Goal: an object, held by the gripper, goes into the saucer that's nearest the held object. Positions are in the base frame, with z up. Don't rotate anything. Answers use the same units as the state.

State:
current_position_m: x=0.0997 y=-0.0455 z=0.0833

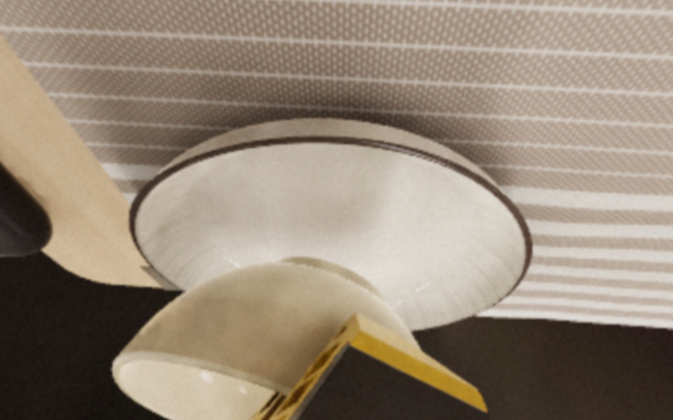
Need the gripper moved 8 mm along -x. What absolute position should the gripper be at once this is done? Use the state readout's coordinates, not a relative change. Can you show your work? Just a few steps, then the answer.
Now at x=0.0997 y=-0.0455 z=0.0833
Move by x=-0.0080 y=0.0000 z=0.0000
x: 0.0997 - 0.0080 = 0.0917
y: -0.0455 + 0.0000 = -0.0455
z: 0.0833 + 0.0000 = 0.0833
Answer: x=0.0917 y=-0.0455 z=0.0833
